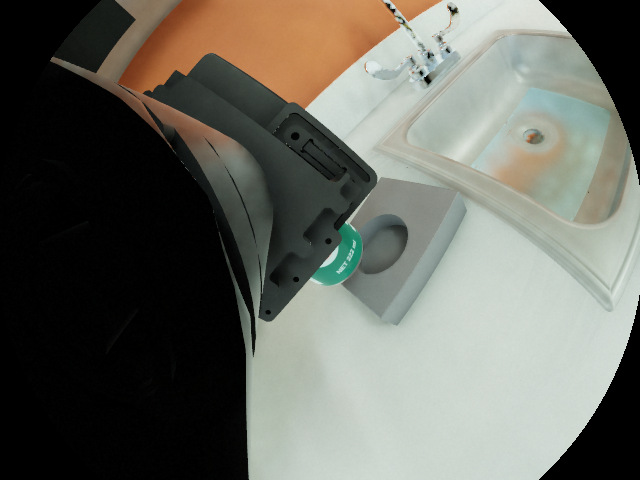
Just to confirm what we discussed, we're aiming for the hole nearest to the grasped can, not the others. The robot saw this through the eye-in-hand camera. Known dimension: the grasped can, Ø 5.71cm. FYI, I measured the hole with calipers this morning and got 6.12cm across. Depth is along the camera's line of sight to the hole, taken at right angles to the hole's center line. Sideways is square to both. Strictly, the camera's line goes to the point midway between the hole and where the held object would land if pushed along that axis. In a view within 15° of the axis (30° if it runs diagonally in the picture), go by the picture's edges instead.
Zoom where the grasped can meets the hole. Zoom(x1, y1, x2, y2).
zoom(280, 180, 440, 340)
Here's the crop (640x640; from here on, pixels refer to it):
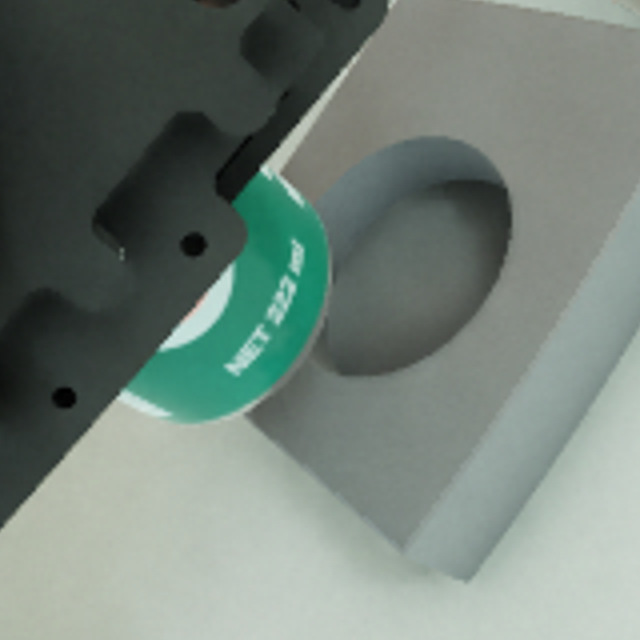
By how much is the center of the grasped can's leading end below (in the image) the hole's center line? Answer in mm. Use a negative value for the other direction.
+31.4
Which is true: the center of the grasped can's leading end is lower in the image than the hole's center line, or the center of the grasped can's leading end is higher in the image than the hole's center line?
Lower
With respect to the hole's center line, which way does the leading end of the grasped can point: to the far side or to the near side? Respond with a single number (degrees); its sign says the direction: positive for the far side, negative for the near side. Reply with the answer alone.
+1
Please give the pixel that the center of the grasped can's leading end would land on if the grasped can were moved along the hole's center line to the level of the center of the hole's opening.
x=287, y=346
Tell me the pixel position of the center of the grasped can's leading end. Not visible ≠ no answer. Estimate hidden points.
x=241, y=315
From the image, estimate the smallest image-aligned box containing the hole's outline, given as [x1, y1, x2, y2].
[281, 136, 511, 377]
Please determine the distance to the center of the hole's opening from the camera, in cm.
20.3 cm
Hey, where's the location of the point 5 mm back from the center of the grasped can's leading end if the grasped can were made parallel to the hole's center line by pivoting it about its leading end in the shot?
x=227, y=305
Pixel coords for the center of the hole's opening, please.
x=389, y=250
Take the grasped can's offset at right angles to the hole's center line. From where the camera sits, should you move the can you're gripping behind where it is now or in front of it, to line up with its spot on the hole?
In front
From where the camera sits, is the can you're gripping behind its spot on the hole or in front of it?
Behind
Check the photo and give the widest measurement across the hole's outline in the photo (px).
271 px
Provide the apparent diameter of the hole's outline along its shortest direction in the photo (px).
193 px
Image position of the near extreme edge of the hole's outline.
x=478, y=310
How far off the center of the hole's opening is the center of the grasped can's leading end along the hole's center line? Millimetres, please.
16.9 mm
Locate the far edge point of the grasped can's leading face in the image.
x=192, y=268
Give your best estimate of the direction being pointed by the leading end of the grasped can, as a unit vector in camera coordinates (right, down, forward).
[0.69, 0.47, 0.56]
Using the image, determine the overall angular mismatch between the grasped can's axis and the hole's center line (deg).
1 degree
